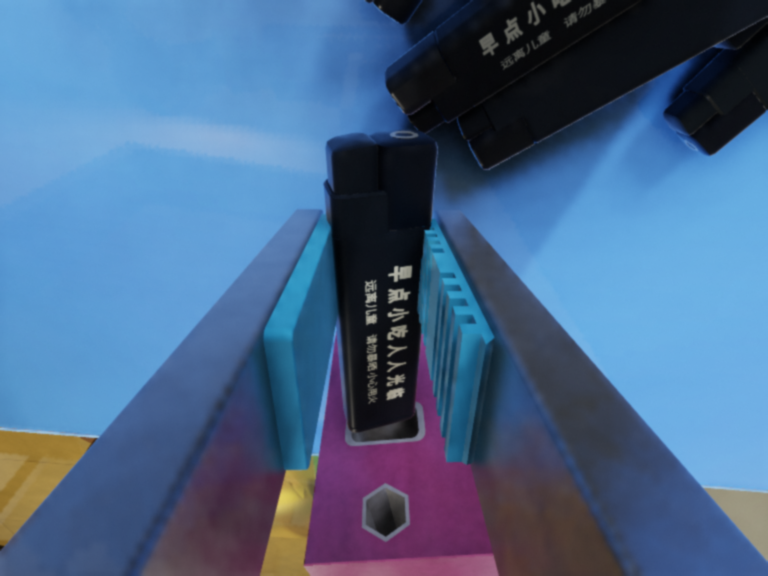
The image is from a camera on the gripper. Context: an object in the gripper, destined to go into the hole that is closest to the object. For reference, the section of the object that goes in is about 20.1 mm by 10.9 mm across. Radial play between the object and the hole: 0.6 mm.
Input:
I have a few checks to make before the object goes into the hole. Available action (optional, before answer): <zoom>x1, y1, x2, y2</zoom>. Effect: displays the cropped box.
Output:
<zoom>170, 186, 560, 576</zoom>
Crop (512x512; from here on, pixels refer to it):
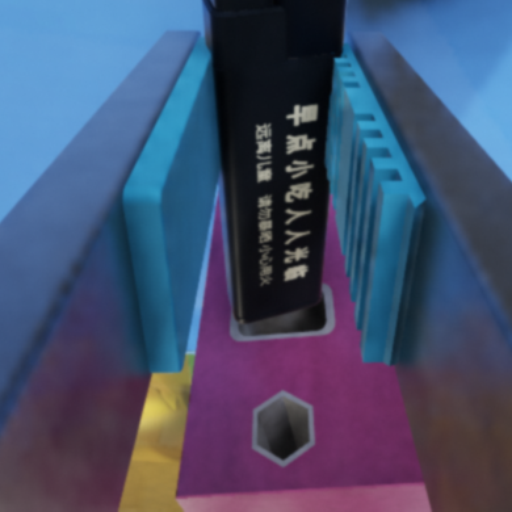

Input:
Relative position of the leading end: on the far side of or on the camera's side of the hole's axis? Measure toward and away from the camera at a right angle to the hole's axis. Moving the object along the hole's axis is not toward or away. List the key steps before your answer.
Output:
Leading end at (274, 296), hole at (281, 310)
Gap along the axis ≈ 9.9 mm
Pushed straight in, it lands at (279, 321)
Its miss has a component of 9.6 px towards the camera
Scale that way ≈ 3.67 px/mm
Offset = 9.6 / 3.67 = 2.6 mm
Answer: Camera's side

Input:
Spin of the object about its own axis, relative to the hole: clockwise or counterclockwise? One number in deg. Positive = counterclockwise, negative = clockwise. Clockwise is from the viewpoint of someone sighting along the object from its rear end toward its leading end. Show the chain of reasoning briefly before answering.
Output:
Across its leading end, its midline runs from (230, 307) to (315, 286)
Matched to the hole, that would run from (230, 296) to (318, 296)
So it's rolled about 16° counterclockwise
Answer: 16

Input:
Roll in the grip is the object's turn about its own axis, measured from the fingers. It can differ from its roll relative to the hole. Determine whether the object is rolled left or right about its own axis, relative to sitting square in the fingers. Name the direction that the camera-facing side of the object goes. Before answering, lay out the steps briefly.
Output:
Across its leading end, its midline runs from (230, 307) to (315, 286)
Square in the fingers, that would run from (230, 297) to (318, 296)
So it's rolled about 16° right
Answer: Right

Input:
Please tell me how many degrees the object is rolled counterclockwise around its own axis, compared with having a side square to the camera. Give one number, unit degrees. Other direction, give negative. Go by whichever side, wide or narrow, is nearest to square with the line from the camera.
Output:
16

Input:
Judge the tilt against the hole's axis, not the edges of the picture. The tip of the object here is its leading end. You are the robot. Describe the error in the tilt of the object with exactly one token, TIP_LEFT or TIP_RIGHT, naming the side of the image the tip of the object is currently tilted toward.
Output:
TIP_LEFT

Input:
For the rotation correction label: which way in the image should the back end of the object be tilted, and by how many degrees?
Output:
Left, 8°

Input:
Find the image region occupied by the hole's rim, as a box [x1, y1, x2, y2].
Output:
[237, 286, 327, 337]

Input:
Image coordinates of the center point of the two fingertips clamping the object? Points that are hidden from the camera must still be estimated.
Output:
(273, 96)

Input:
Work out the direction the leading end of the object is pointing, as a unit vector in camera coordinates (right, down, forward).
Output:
[-0.01, 0.81, 0.58]

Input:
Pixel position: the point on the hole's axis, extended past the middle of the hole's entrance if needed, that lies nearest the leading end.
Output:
(276, 286)
